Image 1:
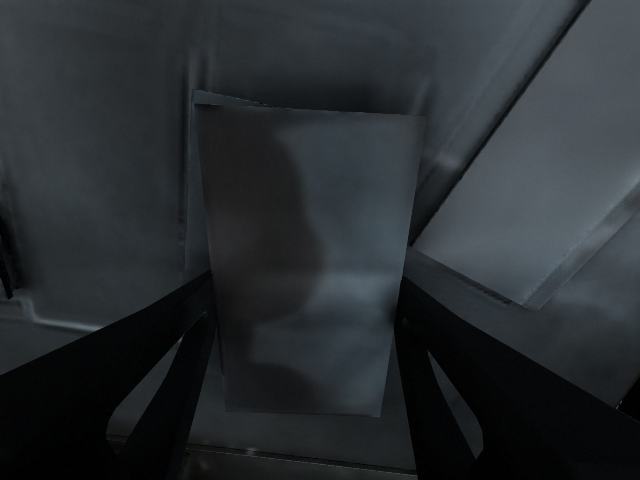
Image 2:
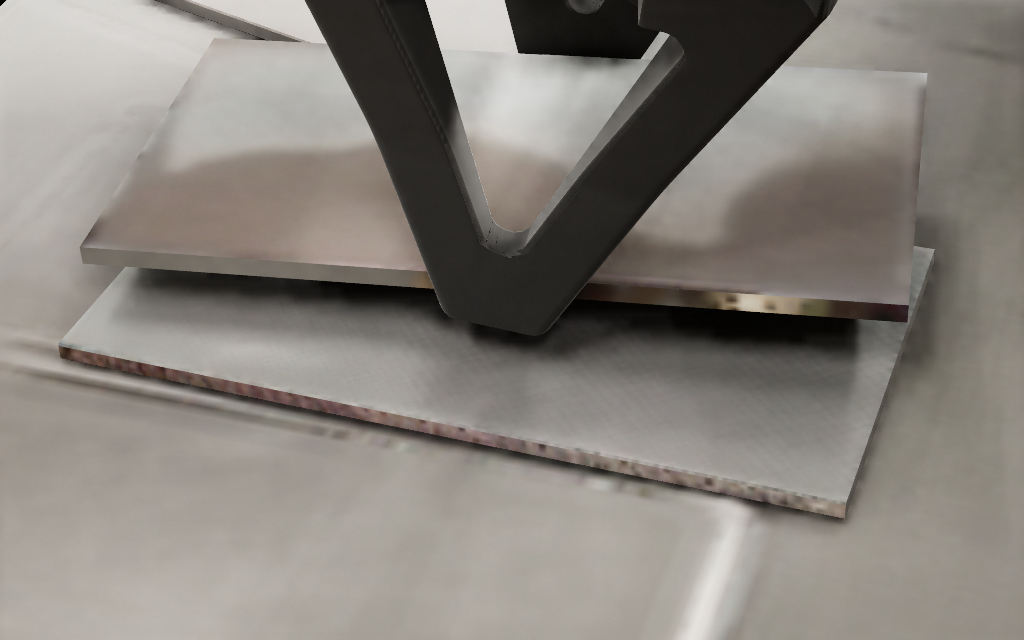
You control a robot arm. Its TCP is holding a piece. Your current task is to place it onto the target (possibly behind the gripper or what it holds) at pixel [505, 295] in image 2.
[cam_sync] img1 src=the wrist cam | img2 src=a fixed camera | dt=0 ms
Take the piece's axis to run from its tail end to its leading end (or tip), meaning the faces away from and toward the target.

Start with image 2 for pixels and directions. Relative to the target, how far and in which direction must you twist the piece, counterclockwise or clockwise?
Twist it 9.2° clockwise.
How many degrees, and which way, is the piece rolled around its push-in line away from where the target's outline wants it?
9.2° counterclockwise.
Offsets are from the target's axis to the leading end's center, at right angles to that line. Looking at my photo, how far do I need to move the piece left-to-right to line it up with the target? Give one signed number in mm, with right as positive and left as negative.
-3.5 mm
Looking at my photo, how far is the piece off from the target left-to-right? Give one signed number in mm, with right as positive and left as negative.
+3.5 mm
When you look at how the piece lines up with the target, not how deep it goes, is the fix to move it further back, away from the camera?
No
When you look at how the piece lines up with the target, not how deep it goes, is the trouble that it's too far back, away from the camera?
Yes
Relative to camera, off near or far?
Far
